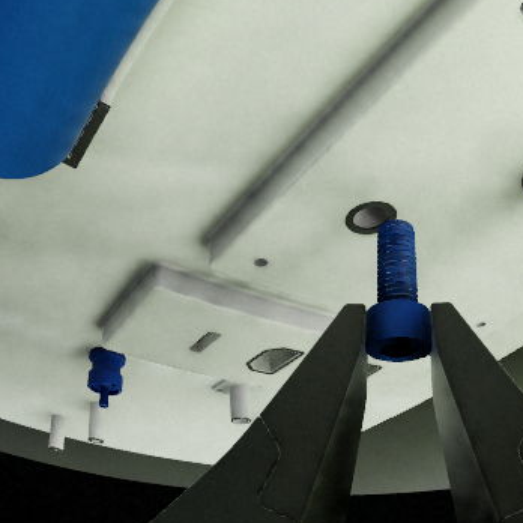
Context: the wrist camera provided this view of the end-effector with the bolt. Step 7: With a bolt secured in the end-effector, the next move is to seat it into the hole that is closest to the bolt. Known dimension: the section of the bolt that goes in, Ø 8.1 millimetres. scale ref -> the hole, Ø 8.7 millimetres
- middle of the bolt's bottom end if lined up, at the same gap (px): (379, 256)
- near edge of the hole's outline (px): (368, 207)
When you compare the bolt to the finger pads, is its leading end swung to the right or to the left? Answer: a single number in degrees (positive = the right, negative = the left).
-1
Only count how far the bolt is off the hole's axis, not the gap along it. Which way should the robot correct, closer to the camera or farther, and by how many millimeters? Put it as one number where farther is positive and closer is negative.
+8.4 mm
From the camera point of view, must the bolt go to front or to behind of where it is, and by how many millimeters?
To behind, 8.4 mm
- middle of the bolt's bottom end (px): (396, 230)
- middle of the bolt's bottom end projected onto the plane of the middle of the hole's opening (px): (386, 192)
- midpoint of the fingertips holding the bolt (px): (399, 313)
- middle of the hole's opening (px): (371, 218)
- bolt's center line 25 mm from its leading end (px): (398, 335)
